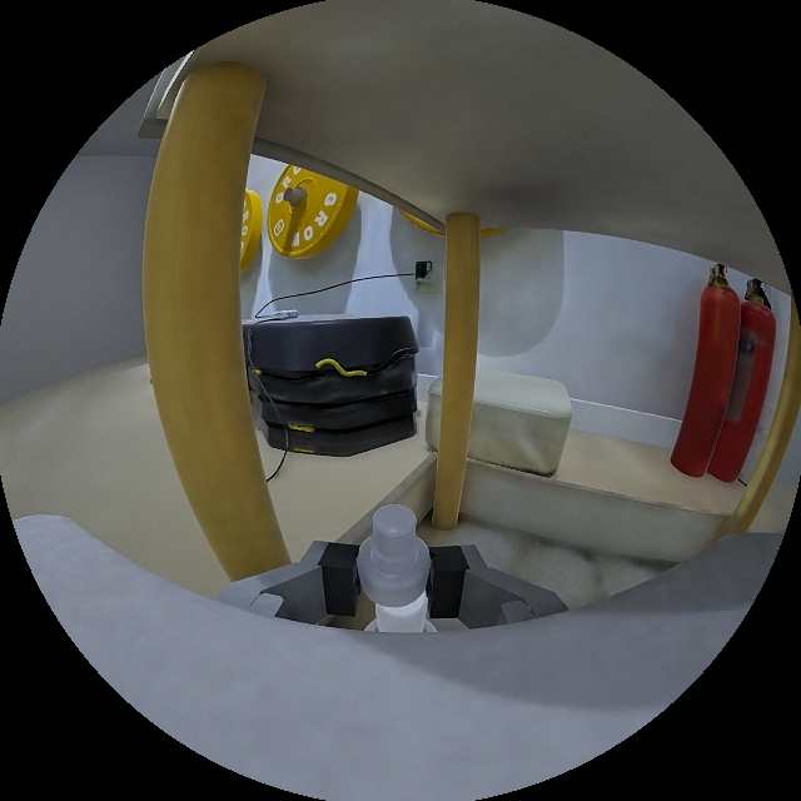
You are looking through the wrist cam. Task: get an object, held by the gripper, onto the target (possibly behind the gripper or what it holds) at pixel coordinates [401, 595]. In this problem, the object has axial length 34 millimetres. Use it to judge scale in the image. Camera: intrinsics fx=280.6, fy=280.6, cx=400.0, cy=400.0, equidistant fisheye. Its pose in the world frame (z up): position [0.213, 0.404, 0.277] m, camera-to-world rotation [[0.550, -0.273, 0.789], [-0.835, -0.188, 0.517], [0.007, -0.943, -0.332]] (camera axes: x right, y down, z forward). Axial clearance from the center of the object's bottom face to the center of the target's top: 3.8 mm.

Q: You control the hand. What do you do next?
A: Swing the object's top 8° away from the viewer, pivoting on its bottom. Shift the object 3 mm to the right and 5 mm toward the viewer. Then push it straight on.
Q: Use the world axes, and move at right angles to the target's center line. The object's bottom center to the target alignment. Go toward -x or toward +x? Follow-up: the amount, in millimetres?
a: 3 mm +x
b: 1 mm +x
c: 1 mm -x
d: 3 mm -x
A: d
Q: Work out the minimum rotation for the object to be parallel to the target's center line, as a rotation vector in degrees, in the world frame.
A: [-5, 6, 0]
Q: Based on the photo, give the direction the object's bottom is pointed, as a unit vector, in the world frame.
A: [0.11, 0.09, -0.99]
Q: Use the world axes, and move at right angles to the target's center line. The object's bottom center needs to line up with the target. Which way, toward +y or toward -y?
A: -y
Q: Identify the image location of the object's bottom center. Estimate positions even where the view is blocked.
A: (393,578)
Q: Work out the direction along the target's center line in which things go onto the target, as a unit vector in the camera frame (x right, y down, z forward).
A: [-0.01, 0.94, 0.33]
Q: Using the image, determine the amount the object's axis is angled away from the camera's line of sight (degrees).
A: 26°
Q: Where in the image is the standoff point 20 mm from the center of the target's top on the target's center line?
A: (402,560)
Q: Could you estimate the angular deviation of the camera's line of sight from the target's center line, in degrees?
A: 31°
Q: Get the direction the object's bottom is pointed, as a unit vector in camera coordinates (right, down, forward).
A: [-0.02, 0.89, 0.46]
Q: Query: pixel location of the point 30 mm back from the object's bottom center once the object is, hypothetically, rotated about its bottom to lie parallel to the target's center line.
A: (392,515)
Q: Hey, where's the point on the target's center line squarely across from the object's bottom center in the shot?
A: (401,590)
